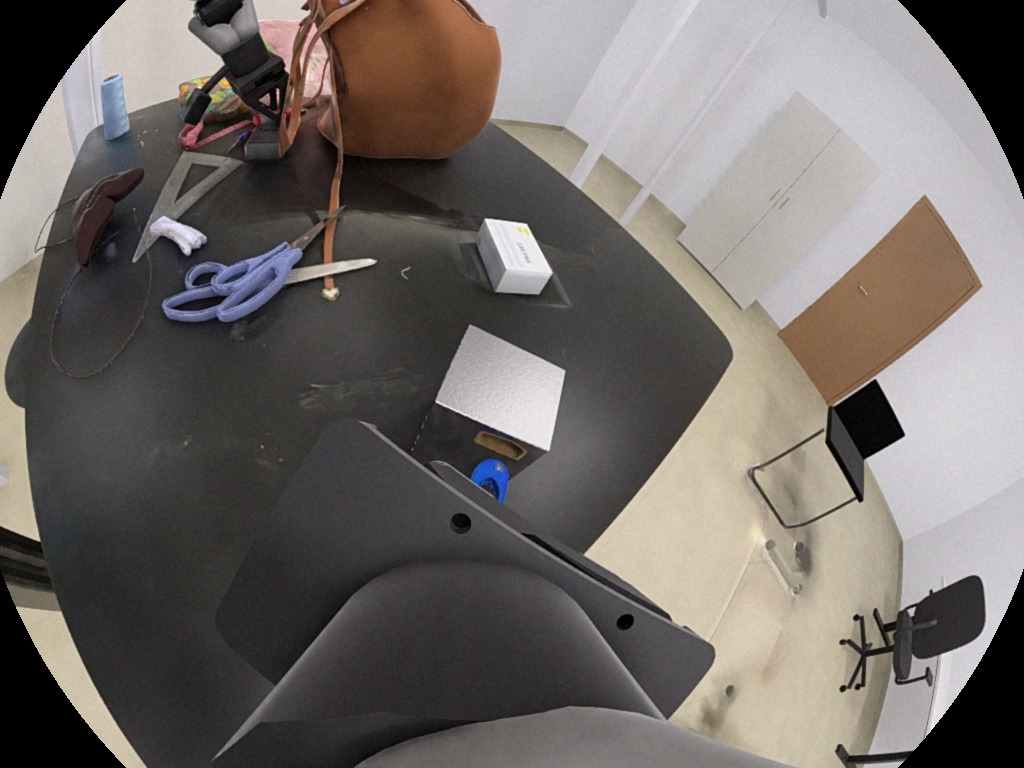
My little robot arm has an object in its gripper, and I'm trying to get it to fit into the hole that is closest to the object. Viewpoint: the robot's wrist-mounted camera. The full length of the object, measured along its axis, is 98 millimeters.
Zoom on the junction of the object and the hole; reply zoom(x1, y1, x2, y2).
zoom(460, 420, 560, 520)
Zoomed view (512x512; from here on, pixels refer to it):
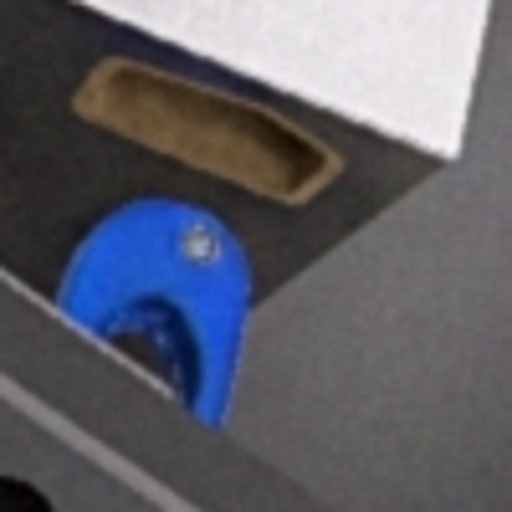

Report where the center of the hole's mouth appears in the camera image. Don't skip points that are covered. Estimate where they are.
(211, 130)

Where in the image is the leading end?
(182, 218)

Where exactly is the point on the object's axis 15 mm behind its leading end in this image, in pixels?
(142, 348)

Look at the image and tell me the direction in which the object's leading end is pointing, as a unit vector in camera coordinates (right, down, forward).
[0.23, -0.72, 0.66]

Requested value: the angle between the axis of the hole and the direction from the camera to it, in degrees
62°

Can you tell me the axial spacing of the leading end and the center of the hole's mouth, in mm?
11 mm

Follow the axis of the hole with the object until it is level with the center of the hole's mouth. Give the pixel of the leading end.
(209, 129)

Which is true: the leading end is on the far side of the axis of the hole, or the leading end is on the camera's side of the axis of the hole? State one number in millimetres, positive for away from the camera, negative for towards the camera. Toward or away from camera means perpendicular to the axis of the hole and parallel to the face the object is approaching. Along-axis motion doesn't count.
0

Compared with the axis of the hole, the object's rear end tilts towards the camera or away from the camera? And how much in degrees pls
Towards, 4°

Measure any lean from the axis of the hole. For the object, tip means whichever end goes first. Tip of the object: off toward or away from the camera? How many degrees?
Away, 4°
